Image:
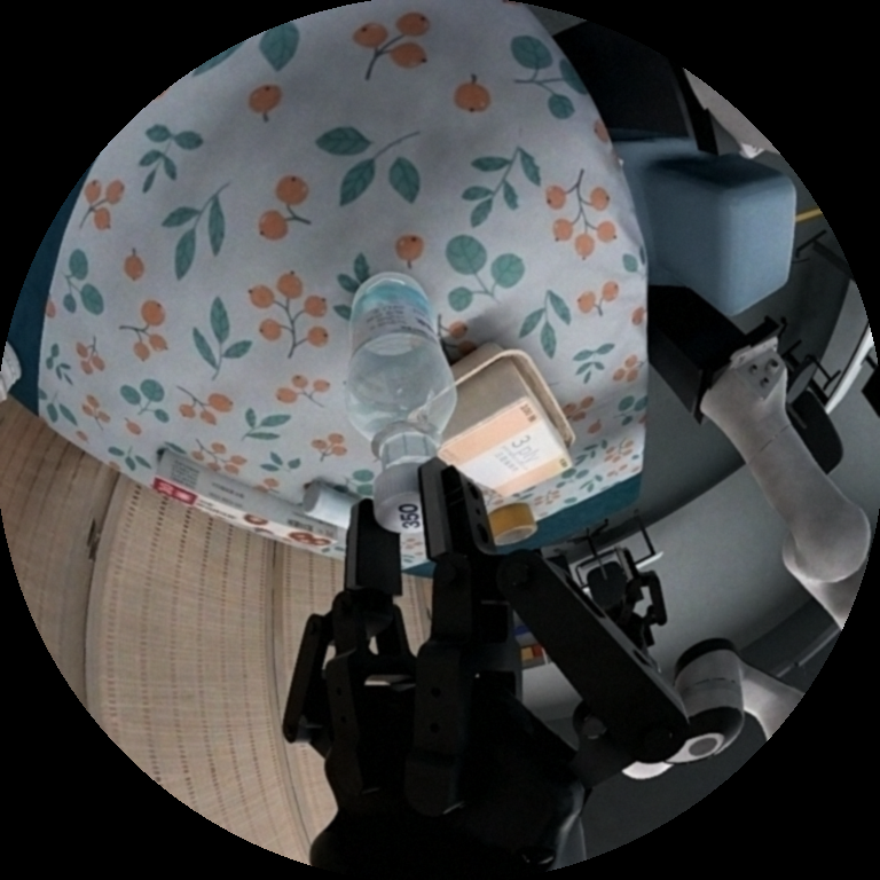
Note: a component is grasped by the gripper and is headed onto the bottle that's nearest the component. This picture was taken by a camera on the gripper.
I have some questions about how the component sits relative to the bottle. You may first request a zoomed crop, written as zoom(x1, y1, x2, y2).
zoom(350, 440, 470, 560)
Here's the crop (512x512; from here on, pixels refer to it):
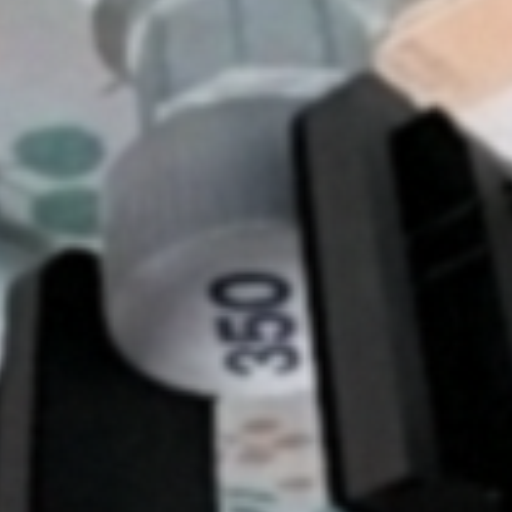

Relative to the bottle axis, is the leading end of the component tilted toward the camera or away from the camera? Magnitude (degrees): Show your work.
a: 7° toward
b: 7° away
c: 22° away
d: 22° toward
Leading end at [253, 195]
10 mm back along its center line: [265, 281]
If it were straight, that would be at [266, 287]
The difference has a component of 5.7 px toward the camera
At about 4.84 px/mm, that's 5.7 / 4.84 = 1.2 mm
Its tail end leans asin(1.2 / 10) = 7° that way, so its leading end points away from the camera
=> b

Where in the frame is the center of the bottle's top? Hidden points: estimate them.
[263, 136]

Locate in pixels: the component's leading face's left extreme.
[102, 215]

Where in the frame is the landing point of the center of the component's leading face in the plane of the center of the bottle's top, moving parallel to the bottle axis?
[245, 140]
